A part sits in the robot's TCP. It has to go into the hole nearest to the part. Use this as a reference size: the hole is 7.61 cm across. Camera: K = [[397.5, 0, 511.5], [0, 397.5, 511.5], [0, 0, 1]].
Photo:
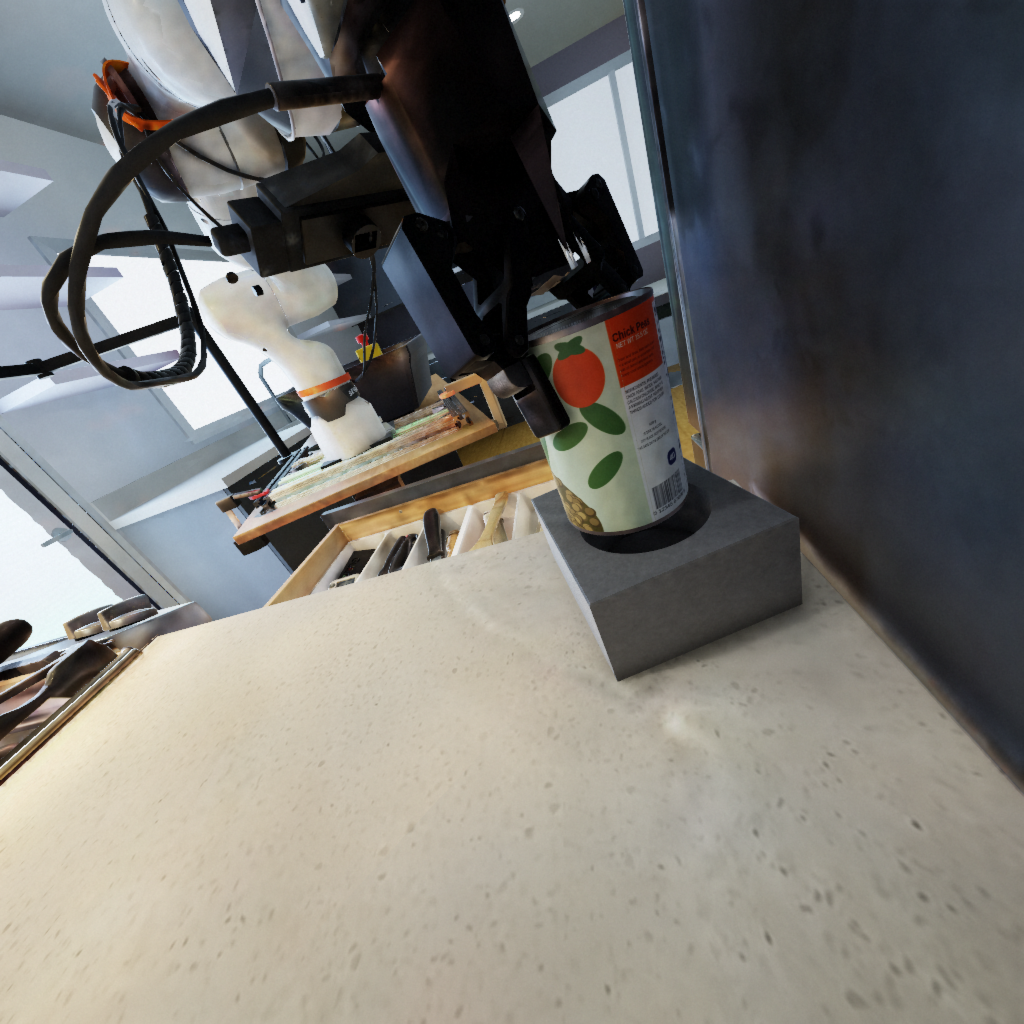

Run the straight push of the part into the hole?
No. Shift the part 7.4 mm right and 14.5 mm towards the camera. Then guide it straight in.
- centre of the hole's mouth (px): (641, 513)
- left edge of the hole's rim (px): (579, 527)
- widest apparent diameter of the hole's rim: 135 px
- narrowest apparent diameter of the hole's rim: 69 px
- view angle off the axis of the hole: 58°
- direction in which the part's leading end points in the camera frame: [0.35, 0.82, 0.45]
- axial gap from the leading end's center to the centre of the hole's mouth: 2.9 mm
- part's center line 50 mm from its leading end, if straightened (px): (605, 427)
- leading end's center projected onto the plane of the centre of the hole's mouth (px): (625, 504)
